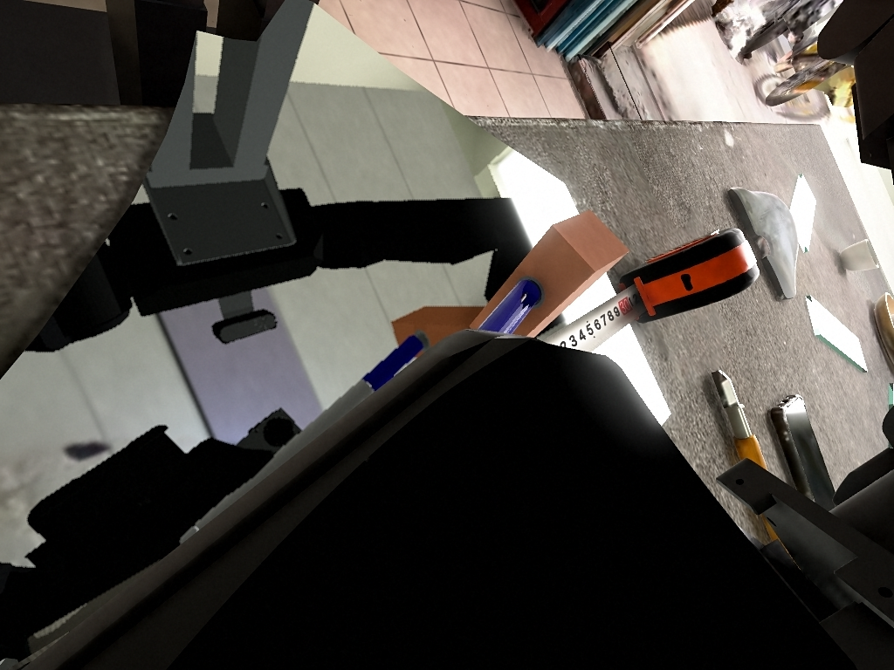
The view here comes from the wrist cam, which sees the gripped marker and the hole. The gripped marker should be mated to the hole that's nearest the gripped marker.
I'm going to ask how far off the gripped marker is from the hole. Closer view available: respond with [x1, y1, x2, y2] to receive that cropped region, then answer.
[450, 230, 580, 360]
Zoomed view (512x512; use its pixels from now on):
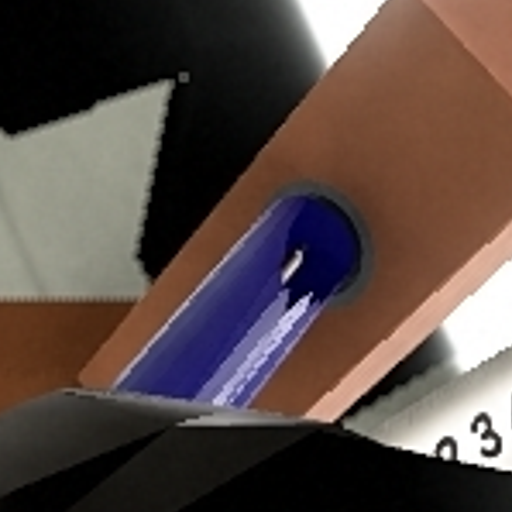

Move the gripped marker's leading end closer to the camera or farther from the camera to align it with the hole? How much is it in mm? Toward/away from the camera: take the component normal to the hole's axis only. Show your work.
Leading end at (307, 242), hole at (314, 245)
Gap along the axis ≈ 2.6 mm
Pushed straight in, it lands at (322, 233)
Its miss has a component of 12.4 px closer to the camera
Scale that way ≈ 8.02 px/mm
Offset = 12.4 / 8.02 = 1.5 mm
Final answer: farther, 1.5 mm

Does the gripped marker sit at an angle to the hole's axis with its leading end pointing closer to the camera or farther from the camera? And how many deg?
farther, 5°

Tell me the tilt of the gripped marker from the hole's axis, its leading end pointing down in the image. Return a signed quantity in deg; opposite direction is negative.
-13
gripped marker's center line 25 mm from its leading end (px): (195, 377)
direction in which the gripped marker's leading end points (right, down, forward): [0.53, -0.55, 0.65]
